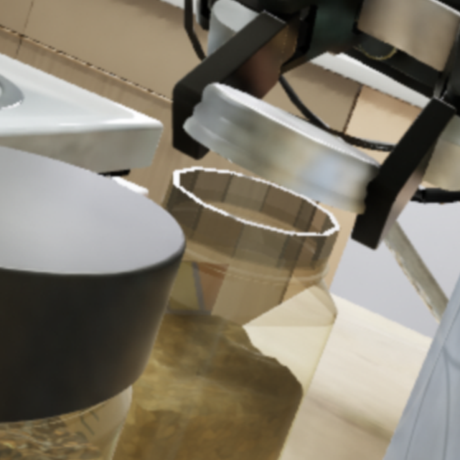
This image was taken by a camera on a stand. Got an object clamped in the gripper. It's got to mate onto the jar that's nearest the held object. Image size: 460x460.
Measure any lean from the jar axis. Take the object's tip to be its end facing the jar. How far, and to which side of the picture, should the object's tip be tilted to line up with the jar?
7° to the right
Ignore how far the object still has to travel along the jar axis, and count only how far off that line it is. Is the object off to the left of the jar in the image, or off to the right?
It's off to the right.
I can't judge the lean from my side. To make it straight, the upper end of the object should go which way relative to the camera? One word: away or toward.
toward
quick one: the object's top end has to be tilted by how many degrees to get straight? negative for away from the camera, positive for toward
+6°
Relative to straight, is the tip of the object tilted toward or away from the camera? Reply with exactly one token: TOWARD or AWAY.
TOWARD
